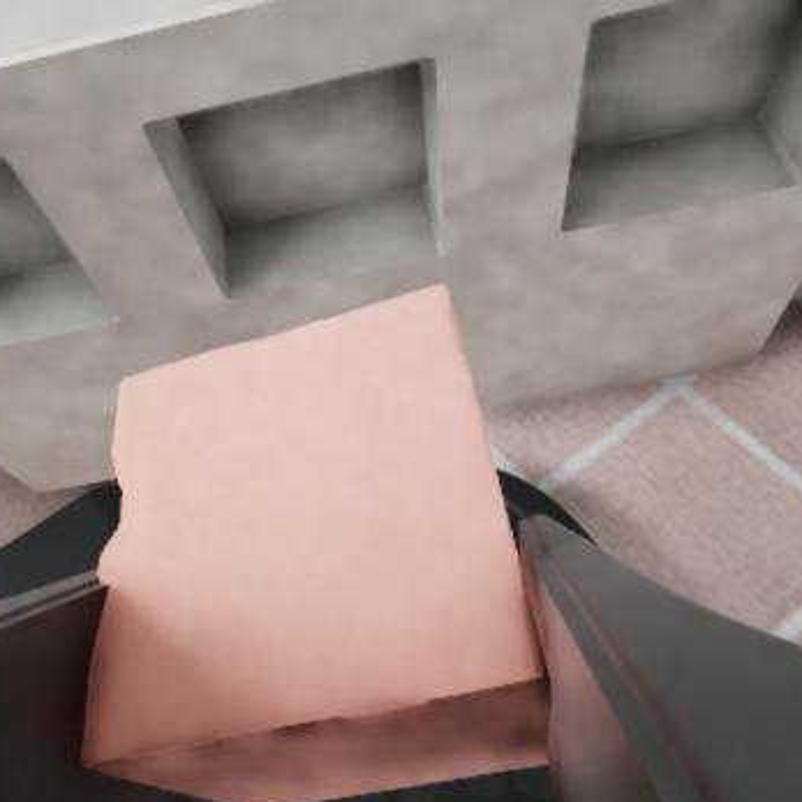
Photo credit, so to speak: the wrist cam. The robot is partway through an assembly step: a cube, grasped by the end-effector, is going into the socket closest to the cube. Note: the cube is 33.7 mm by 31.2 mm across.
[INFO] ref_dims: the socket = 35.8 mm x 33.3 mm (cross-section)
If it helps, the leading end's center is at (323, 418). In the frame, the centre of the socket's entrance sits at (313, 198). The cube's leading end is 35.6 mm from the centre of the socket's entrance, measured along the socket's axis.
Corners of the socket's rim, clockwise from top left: (139, 123), (435, 55), (446, 256), (226, 300)
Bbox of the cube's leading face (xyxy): [116, 277, 488, 513]
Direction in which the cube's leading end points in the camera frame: [-0.10, -0.81, 0.57]
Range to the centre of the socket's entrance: 10.3 cm
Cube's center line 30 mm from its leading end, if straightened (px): (354, 693)
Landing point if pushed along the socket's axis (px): (299, 198)
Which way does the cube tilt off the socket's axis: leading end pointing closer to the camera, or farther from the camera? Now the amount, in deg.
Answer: Farther, 6°
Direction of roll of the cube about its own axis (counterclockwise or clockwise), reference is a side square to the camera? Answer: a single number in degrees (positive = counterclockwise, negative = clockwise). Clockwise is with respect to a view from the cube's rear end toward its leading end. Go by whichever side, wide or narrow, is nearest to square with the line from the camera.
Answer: 14
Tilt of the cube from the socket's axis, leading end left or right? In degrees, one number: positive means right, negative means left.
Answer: 0
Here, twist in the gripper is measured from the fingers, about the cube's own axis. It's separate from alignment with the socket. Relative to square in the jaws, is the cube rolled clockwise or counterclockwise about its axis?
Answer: Counterclockwise
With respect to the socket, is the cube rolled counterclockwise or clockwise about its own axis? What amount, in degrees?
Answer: Counterclockwise, 7°
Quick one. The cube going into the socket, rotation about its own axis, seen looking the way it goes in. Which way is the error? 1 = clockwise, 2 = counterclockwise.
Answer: 2
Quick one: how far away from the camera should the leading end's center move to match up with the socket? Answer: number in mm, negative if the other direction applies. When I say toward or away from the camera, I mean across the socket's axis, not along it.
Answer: 0
